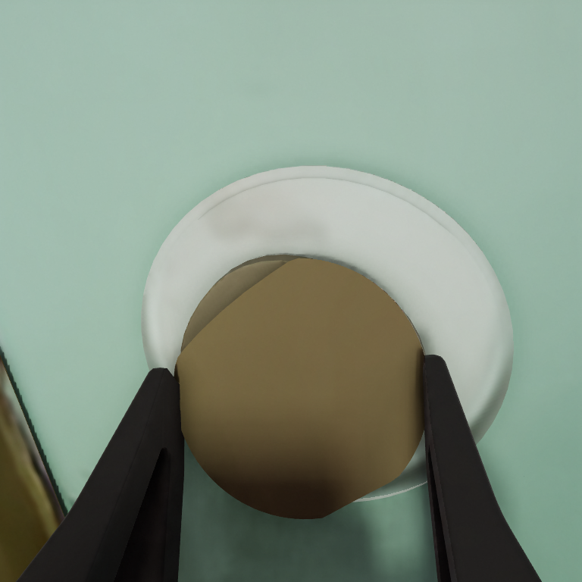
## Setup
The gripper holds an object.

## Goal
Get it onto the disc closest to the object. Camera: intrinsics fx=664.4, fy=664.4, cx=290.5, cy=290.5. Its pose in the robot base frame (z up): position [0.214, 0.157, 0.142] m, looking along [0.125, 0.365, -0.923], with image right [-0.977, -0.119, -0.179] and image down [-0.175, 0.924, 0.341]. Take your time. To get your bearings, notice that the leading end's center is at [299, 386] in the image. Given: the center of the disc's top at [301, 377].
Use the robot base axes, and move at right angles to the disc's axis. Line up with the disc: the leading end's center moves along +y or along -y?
+y
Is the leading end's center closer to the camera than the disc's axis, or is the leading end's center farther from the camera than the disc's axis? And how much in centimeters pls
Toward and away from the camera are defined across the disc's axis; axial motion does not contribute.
Closer, 0.4 cm
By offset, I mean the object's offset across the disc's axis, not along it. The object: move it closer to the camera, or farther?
Farther
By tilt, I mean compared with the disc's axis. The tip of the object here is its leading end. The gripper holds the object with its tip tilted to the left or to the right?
The tip is tilted to the right.
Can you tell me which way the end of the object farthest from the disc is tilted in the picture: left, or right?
Left
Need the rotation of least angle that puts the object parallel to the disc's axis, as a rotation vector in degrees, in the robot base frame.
[-20, -4, 0]
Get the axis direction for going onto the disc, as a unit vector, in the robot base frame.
[0.00, 0.00, -1.00]
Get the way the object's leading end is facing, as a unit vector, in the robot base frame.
[-0.07, 0.34, -0.94]
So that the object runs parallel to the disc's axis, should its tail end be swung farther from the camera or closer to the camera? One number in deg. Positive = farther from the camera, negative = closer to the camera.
19
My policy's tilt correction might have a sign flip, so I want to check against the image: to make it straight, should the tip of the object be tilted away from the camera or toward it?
The tip should be tilted toward the camera.
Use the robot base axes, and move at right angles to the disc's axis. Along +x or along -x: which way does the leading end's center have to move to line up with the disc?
+x
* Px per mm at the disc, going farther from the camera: 3.9
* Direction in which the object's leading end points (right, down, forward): [0.20, 0.01, 0.98]
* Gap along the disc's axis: 1.0 cm
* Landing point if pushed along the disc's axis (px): [306, 365]
